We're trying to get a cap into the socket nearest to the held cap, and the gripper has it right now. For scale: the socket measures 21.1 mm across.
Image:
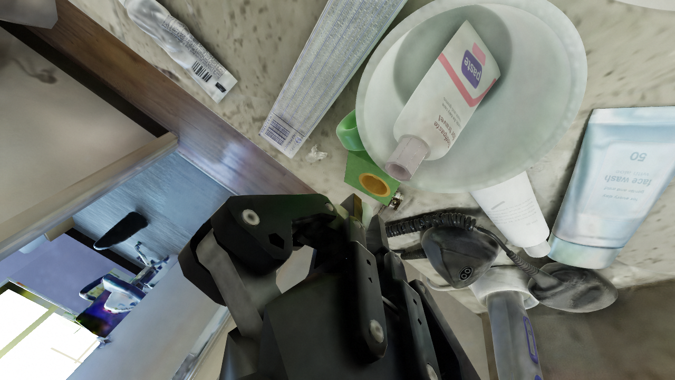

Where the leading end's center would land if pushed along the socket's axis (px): (376, 186)
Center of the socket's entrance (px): (374, 185)
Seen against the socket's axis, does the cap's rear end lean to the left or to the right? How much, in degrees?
Right, 10.2°
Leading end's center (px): (360, 210)
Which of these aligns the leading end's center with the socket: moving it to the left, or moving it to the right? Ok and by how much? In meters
Left, 0.002 m
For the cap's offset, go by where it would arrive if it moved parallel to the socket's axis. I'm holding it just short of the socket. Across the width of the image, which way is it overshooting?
To the right.
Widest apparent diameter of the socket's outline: 29 px
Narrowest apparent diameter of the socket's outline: 14 px
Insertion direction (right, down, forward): [0.53, -0.74, 0.42]
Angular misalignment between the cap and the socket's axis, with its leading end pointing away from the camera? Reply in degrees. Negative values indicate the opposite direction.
+28.9
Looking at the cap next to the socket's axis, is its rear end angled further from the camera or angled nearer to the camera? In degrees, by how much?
Nearer, 28.9°
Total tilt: 30.5°
